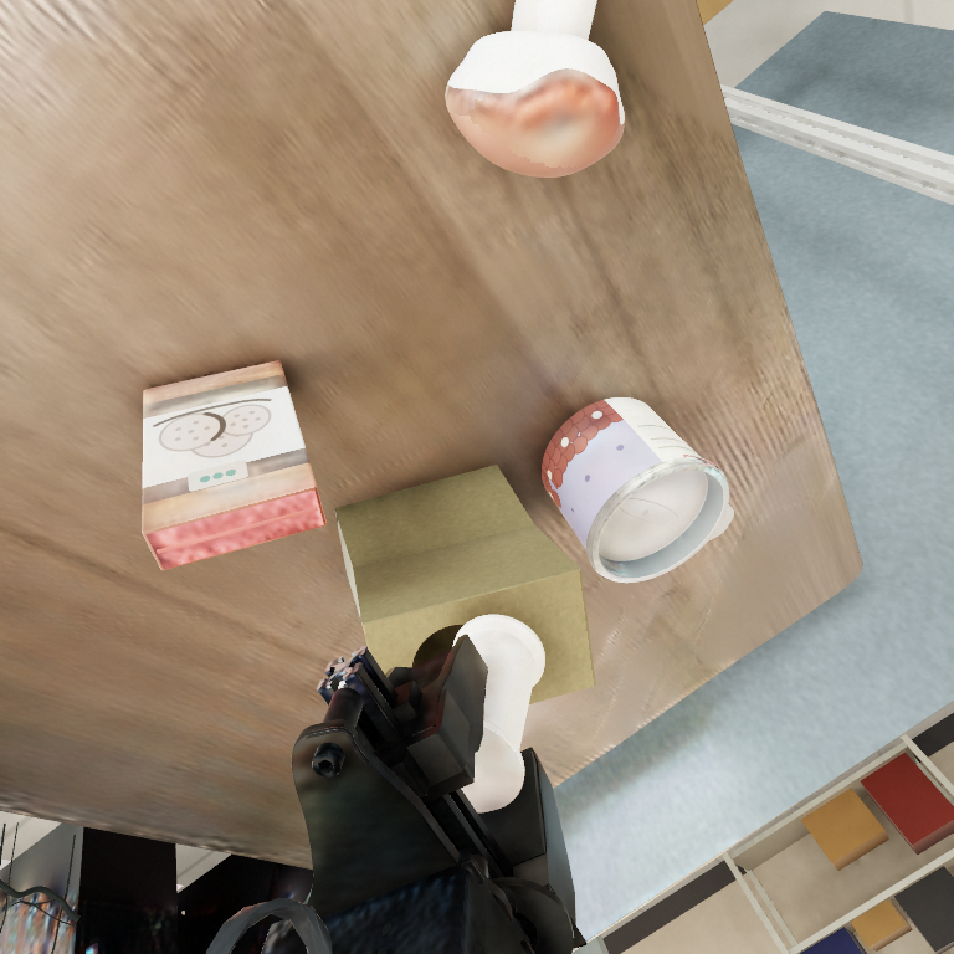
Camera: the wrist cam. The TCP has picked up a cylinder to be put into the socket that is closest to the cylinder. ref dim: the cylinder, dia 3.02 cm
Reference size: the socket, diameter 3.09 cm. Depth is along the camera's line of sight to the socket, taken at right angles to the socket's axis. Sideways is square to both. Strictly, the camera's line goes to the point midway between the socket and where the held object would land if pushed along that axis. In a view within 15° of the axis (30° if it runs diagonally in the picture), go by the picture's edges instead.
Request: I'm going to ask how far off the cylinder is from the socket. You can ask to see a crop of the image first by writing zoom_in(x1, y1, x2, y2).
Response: zoom_in(330, 510, 570, 750)
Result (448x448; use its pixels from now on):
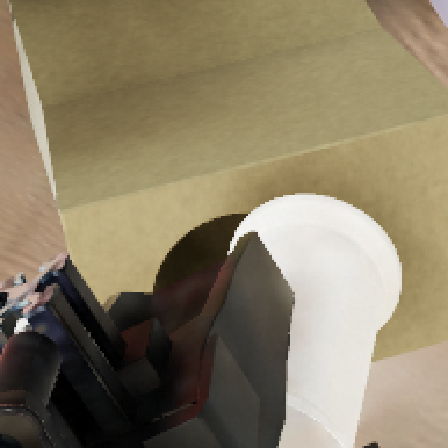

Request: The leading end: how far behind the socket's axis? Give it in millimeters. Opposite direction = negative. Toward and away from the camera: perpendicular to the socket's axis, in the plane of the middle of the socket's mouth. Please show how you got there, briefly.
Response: Leading end at (315, 268), socket at (236, 291)
Gap along the axis ≈ 11.6 mm
Pushed straight in, it lands at (298, 238)
Its miss has a component of 19.0 px toward the viewer
Scale that way ≈ 4.86 px/mm
Offset = 19.0 / 4.86 = 3.9 mm
Answer: -3.9

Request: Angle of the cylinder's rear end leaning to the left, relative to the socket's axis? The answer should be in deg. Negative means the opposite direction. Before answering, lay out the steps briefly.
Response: Leading end at (315, 268)
20 mm back along its center line: (293, 342)
If it were straight, that would be at (347, 327)
The difference has a component of 55.6 px to the left
At about 6.32 px/mm, that's 55.6 / 6.32 = 8.8 mm
Its rear end leans asin(8.8 / 20) = 26° that way, so its leading end points to the right
Answer: 26

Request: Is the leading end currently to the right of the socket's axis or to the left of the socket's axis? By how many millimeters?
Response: Right, 14.3 mm
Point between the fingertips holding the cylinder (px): (270, 386)
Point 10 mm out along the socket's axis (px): (248, 319)
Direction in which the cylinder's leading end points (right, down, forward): [0.20, -0.36, 0.91]
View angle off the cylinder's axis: 37°
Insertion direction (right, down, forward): [-0.23, -0.22, 0.95]
